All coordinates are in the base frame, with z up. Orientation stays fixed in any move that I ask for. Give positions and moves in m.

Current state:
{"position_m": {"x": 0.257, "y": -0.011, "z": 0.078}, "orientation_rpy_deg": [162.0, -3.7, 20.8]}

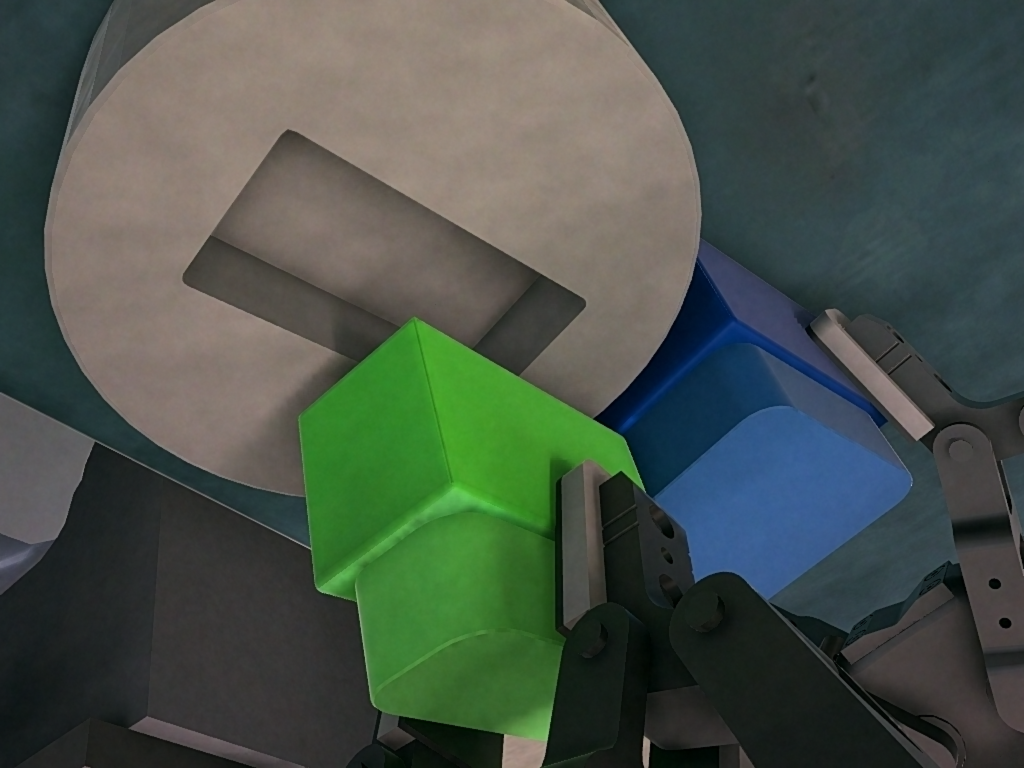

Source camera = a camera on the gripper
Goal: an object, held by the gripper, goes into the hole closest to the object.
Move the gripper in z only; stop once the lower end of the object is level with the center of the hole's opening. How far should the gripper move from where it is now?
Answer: {"x": 0.000, "y": 0.000, "z": -0.006}
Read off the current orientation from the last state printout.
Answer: [162.0, -3.7, 20.8]
